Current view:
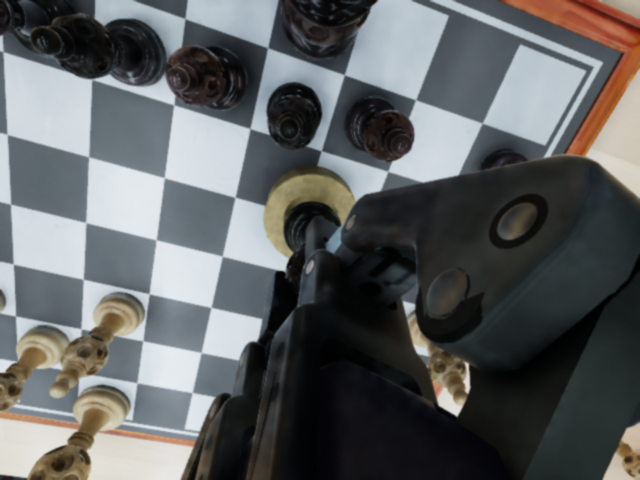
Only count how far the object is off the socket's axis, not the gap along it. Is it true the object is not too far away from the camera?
Yes
